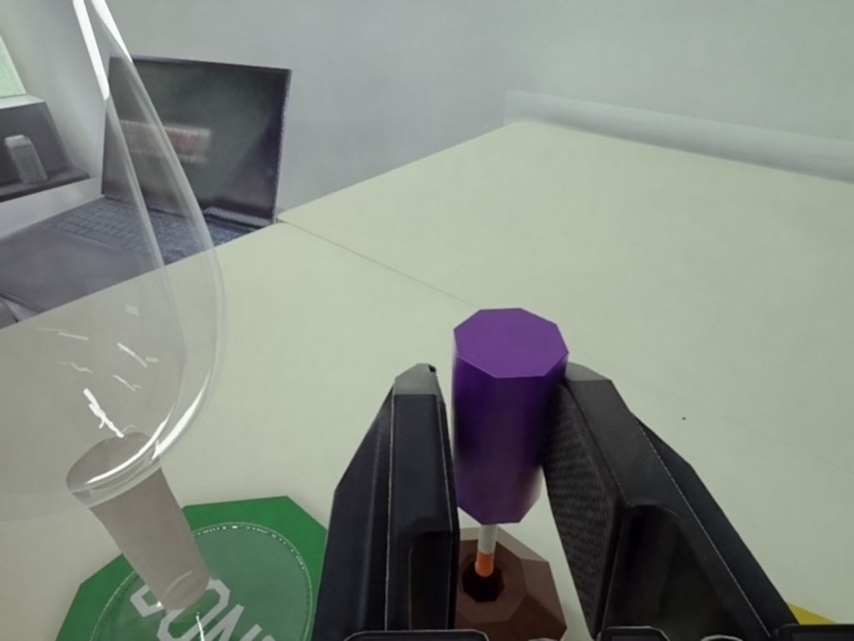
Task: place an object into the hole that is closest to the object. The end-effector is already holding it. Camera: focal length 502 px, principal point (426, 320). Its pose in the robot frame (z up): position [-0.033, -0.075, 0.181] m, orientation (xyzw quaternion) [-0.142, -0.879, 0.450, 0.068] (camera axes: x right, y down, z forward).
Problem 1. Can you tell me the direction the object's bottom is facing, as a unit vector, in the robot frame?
[-0.01, -0.01, -1.00]
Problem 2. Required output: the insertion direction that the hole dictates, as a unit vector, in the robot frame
[0.00, 0.00, -1.00]
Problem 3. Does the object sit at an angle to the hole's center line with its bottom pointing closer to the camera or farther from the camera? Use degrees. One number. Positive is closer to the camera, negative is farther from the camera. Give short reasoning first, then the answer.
If it were straight, the object would be seen about 28° from end-on
It's seen about 27° from end-on
Its top leans 28 - 27 = 1° closer to the camera, so its bottom points farther from the camera
So: -1
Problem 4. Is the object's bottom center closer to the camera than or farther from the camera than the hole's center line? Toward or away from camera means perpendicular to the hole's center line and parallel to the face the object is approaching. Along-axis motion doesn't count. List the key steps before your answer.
Bottom at (483, 571), hole at (483, 577)
Gap along the axis ≈ 7.1 mm
Pushed straight in, it lands at (482, 585)
Its miss has a component of 7.2 px closer to the camera
Scale that way ≈ 3.75 px/mm
Offset = 7.2 / 3.75 = 1.9 mm
So: Closer
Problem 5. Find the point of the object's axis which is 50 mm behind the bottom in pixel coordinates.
(497, 442)
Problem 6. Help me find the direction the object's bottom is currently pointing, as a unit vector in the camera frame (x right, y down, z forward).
[0.01, 0.80, 0.60]
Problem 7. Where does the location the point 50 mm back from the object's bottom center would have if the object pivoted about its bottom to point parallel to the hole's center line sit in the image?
(498, 439)
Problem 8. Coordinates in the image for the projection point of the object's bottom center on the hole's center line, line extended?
(484, 563)
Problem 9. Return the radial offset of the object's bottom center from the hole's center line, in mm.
1.9 mm
